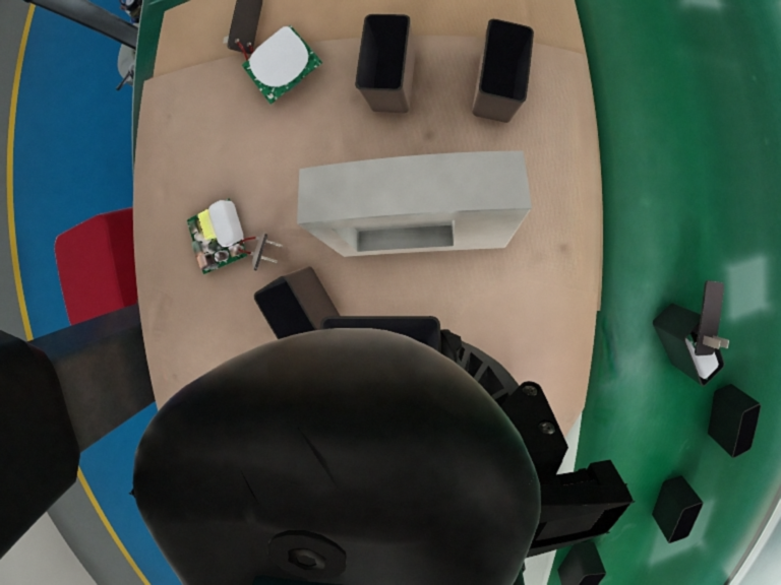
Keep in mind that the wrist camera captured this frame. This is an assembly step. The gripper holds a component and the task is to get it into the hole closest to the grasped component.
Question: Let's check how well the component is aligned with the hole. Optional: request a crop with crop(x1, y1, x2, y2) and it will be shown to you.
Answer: crop(240, 160, 560, 480)
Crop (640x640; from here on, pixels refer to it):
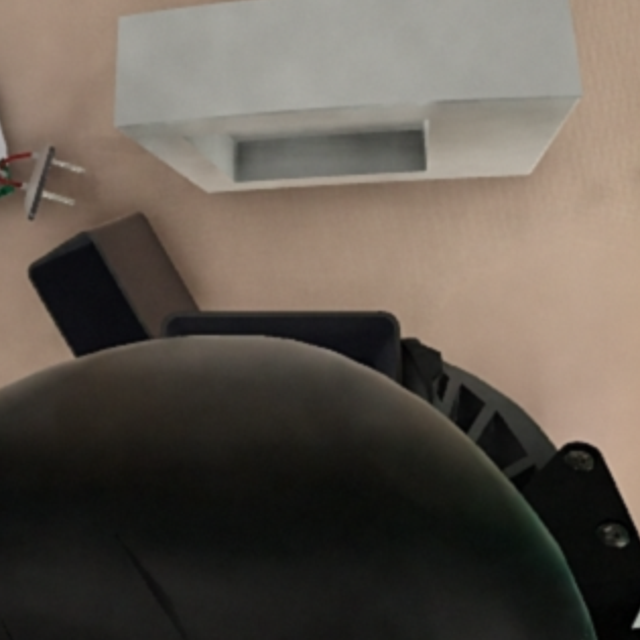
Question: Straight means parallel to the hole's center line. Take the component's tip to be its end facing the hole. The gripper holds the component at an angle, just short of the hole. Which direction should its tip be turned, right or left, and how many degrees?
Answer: Left, 2 degrees
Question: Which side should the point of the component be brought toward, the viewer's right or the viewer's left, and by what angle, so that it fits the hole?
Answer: The viewer's left, 2°
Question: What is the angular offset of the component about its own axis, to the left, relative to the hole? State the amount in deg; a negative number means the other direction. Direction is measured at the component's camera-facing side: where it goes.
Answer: -9
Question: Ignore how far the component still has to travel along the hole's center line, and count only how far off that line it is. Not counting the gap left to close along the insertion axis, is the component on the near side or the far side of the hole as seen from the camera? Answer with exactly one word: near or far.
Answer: near
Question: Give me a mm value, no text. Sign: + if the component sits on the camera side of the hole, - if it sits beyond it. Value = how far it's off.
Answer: 4.7
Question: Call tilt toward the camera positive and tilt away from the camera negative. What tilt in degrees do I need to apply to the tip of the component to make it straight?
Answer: +12°
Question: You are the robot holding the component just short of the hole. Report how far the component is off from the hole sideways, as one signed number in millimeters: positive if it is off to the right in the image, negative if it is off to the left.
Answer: -10.8 mm
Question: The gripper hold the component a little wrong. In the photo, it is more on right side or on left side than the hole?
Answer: Left side
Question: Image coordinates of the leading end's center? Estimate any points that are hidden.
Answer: [282, 335]
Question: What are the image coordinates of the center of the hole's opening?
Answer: [318, 155]
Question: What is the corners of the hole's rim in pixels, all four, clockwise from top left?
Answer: [182, 136], [429, 119], [426, 171], [235, 182]
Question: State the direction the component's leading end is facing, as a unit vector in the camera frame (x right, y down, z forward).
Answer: [0.00, -0.95, 0.32]
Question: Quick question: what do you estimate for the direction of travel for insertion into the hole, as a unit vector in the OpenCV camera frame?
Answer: [-0.03, -0.99, 0.11]
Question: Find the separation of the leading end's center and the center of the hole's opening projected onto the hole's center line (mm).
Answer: 48.9
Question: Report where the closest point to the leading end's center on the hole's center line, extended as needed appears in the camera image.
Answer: [324, 334]
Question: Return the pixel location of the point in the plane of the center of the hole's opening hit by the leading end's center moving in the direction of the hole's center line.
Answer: [278, 151]
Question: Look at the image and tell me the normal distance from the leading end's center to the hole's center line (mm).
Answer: 11.8
